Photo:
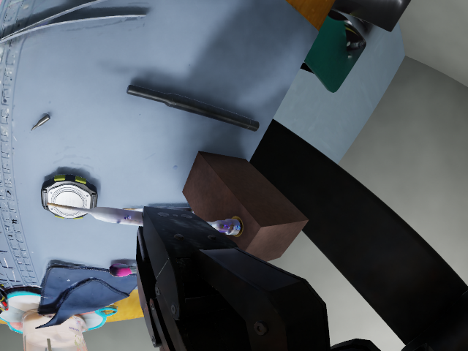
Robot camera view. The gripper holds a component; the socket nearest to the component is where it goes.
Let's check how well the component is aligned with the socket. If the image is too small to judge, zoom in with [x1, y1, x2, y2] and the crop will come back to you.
[170, 180, 270, 280]
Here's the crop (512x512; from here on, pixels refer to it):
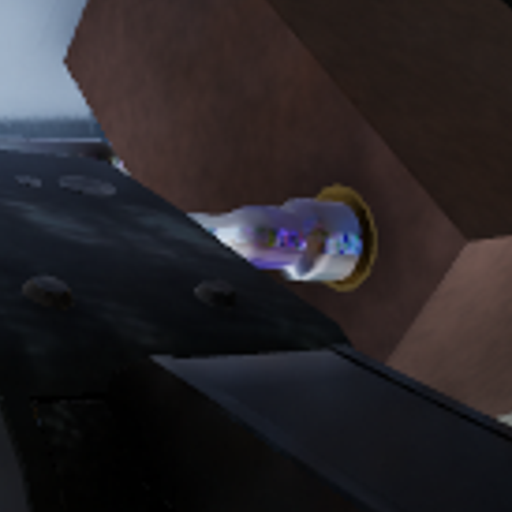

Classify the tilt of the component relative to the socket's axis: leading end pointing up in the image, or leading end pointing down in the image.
Down

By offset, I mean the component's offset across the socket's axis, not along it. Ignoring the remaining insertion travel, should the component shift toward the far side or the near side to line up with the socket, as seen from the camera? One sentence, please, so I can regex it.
It should shift toward the far side.

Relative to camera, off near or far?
Near
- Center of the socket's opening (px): (339, 238)
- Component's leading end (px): (335, 241)
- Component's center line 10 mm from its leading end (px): (273, 238)
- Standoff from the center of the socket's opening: 2.5 mm
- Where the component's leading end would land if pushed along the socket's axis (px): (349, 240)
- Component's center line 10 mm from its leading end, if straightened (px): (275, 247)
